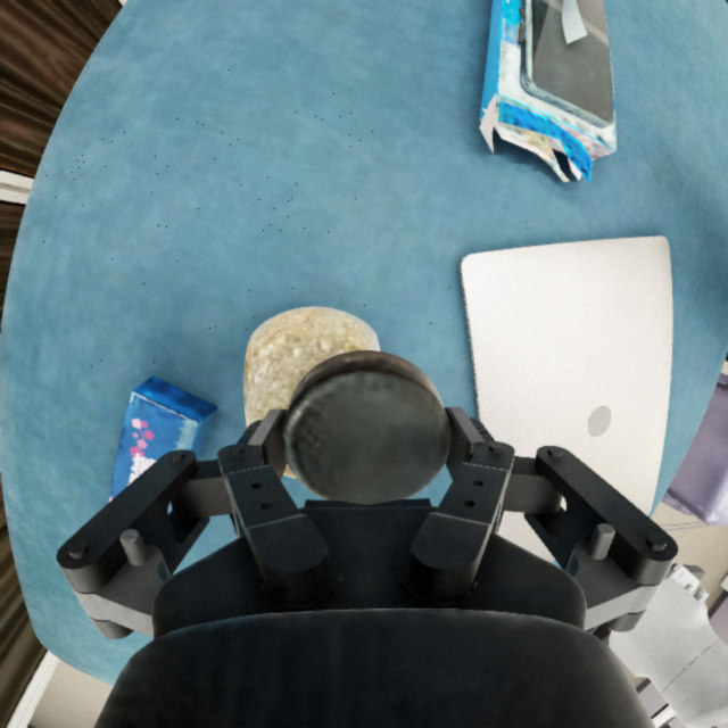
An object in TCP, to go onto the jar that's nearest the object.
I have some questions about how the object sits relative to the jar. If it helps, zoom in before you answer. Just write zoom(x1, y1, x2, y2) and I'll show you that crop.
zoom(190, 220, 520, 550)
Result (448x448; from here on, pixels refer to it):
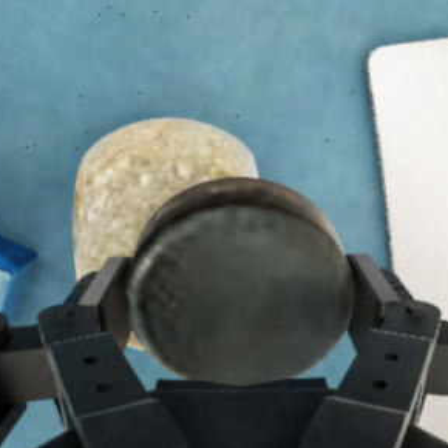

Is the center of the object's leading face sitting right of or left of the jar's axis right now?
Right

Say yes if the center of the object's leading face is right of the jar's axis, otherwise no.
Yes

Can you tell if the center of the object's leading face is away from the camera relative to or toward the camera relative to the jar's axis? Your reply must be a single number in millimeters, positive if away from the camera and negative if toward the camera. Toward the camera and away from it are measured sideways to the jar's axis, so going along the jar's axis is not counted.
-4.5

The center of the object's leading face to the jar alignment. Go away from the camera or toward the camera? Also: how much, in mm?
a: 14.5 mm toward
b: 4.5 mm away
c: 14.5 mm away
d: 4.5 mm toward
b

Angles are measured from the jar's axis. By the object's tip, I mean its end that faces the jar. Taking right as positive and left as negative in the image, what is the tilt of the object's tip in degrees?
7°

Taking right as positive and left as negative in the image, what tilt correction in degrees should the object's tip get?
-7°

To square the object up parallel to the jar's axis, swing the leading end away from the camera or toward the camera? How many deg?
9° away

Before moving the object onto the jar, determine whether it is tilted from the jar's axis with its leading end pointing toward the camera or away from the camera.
Toward
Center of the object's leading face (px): (238, 274)
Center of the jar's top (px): (167, 283)
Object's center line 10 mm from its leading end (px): (239, 292)
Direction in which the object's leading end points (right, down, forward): [0.00, -0.40, 0.92]
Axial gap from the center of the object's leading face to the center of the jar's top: 9.8 mm
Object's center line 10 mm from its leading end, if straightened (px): (242, 287)
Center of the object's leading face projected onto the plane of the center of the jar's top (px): (235, 263)
